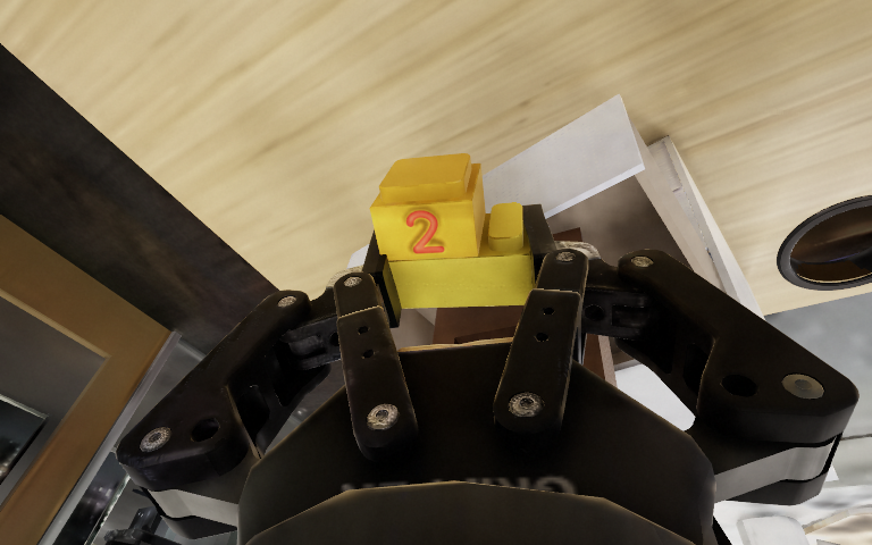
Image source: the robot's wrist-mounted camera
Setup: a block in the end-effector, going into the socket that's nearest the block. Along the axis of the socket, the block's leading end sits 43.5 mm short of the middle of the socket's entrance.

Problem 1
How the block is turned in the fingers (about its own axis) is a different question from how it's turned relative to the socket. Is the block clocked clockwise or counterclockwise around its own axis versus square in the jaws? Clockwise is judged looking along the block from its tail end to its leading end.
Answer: Clockwise
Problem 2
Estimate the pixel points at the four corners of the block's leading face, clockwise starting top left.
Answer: (410, 262), (532, 256), (533, 305), (392, 309)
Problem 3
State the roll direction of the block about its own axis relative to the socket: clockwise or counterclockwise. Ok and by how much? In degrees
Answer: Counterclockwise, 1 degree
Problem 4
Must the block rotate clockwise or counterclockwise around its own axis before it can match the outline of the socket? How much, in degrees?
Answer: Clockwise, 1 degree
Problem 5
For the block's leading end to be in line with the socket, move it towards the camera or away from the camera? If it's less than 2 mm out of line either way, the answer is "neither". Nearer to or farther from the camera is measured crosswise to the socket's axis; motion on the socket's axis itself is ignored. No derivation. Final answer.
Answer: Towards
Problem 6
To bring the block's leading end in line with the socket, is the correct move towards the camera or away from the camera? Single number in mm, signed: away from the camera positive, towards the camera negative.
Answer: -5
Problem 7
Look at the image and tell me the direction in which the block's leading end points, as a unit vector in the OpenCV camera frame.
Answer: [0.14, 0.85, 0.51]
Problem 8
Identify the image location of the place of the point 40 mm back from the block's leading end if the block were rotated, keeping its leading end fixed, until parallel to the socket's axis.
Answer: (417, 196)
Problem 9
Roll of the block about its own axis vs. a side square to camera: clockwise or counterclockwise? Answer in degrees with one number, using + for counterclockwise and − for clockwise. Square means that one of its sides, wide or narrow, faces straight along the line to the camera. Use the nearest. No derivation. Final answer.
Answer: -10
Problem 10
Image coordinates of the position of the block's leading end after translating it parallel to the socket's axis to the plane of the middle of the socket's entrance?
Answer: (505, 350)
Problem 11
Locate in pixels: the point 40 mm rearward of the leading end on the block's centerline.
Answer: (451, 176)
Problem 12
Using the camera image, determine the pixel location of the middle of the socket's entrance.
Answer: (506, 360)
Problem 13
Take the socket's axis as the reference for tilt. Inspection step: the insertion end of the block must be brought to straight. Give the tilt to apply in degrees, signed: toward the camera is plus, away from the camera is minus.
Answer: -6°
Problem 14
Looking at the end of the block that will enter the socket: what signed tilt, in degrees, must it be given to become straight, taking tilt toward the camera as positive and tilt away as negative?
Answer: -6°
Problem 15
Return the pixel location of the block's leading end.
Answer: (465, 281)
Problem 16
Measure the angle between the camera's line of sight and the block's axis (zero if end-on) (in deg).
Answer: 58 degrees
